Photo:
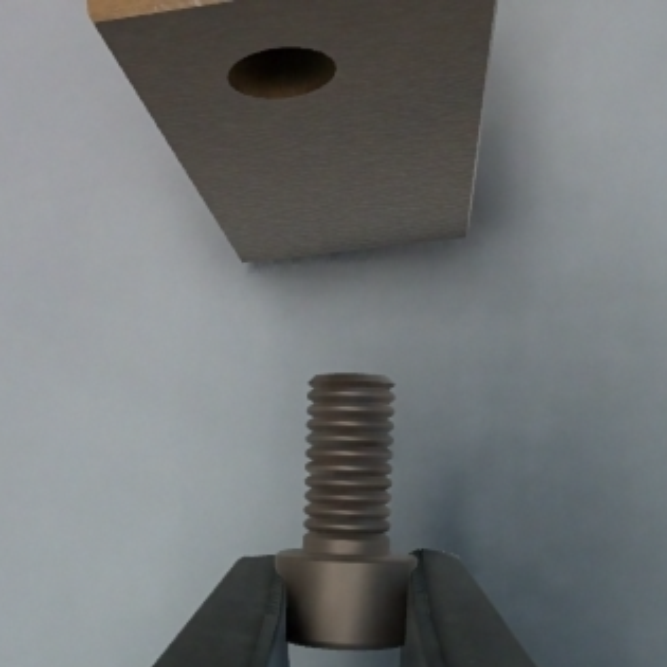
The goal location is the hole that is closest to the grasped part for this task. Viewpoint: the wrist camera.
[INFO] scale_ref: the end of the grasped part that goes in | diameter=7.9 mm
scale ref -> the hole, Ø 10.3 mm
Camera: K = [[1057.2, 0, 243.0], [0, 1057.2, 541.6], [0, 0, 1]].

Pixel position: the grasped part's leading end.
[351, 376]
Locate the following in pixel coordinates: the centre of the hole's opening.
[281, 74]
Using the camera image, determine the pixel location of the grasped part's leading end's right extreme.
[396, 377]
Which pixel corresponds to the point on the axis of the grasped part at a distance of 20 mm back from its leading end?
[344, 596]
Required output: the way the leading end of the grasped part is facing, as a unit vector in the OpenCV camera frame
[0.02, -1.00, -0.07]
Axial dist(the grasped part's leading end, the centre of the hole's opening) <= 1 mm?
No
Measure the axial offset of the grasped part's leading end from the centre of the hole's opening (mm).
30.0 mm
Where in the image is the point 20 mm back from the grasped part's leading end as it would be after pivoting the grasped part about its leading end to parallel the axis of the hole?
[366, 597]
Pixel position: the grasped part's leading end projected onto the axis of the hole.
[302, 387]
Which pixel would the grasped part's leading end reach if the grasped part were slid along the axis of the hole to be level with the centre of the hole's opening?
[329, 49]
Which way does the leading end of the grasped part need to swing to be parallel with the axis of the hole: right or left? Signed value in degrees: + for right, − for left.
-5
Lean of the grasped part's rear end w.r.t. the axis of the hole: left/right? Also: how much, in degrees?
Left, 5°
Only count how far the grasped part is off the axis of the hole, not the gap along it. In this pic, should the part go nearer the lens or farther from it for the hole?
Farther
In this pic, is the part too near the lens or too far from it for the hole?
Too near
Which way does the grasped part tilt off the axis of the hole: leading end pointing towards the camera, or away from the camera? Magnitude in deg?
Towards, 5°
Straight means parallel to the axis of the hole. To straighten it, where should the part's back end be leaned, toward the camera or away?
It should be leaned toward the camera.
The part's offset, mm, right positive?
4.6 mm
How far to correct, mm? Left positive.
4.6 mm
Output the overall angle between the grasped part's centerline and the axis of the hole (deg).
8°
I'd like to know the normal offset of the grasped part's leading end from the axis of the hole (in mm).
6.1 mm
